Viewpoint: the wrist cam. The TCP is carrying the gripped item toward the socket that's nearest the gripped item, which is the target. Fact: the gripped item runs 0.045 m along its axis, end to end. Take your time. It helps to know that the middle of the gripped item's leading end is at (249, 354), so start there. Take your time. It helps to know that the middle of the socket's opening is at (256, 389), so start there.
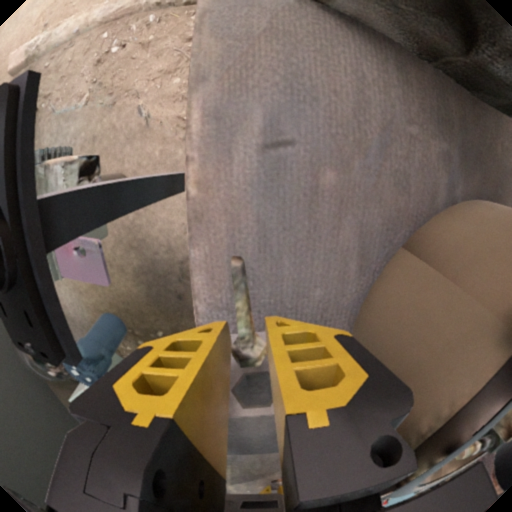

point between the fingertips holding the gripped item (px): (248, 331)
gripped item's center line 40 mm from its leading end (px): (234, 276)
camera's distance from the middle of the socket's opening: 11.0 cm
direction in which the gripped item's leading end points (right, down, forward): [0.11, 0.88, 0.47]
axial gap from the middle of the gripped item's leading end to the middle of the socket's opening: 16 mm
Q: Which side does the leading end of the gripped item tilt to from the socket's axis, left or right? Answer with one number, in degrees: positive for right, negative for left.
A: 1
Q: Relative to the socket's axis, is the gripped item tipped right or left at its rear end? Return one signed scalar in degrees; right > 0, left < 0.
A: -1
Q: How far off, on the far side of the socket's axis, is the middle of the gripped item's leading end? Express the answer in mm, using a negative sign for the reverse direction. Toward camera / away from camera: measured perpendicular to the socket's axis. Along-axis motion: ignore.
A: 7
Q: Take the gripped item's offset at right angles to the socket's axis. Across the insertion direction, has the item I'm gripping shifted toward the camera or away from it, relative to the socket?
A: It has shifted away from the camera.
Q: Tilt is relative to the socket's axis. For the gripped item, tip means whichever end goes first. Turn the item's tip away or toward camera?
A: toward
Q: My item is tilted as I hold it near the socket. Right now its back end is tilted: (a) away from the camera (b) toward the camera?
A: b
